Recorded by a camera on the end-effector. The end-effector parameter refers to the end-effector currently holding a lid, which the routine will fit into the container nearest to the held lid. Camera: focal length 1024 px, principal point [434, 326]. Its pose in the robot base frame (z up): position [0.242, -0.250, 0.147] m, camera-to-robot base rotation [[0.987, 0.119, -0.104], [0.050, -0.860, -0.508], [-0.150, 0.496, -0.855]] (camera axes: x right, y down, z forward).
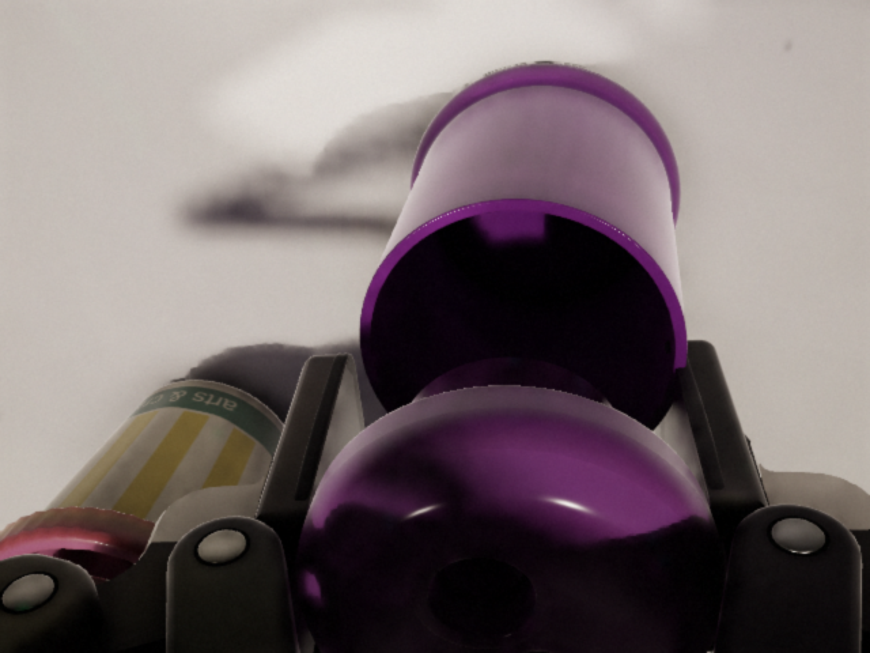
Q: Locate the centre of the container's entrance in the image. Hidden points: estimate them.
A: [519, 351]

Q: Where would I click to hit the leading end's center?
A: [510, 452]

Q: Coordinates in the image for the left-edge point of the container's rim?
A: [370, 328]

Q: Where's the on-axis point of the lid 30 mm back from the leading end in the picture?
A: [506, 634]

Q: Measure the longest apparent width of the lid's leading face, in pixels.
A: 227 px

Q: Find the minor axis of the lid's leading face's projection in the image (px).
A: 179 px

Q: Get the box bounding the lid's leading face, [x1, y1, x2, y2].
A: [398, 357, 625, 538]

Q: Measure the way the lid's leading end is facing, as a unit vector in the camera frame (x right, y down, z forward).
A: [0.08, -0.52, 0.85]

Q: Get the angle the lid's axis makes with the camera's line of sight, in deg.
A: 38°

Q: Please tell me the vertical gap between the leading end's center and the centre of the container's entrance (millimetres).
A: 8.8 mm

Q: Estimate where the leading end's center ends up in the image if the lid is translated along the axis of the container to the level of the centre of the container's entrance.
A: [516, 413]

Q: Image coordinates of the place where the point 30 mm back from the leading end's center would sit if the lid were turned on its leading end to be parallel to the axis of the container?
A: [484, 628]

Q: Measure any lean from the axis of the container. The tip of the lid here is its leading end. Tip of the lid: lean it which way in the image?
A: Right

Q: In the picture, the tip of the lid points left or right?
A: left

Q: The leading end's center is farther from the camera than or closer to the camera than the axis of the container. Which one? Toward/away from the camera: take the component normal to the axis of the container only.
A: farther

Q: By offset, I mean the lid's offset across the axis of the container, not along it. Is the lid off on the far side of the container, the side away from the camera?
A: Yes

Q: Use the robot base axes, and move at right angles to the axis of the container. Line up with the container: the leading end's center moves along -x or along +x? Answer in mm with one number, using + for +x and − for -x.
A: -0.5

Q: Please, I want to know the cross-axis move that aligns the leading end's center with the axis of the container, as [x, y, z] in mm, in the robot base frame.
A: [-0.5, 9.9, 0.0]

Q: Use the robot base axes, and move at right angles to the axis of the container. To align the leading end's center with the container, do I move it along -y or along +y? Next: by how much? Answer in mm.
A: +y, 9.9 mm

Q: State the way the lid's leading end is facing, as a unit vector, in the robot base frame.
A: [-0.08, 0.01, -1.00]

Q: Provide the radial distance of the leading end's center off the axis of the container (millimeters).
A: 9.9 mm
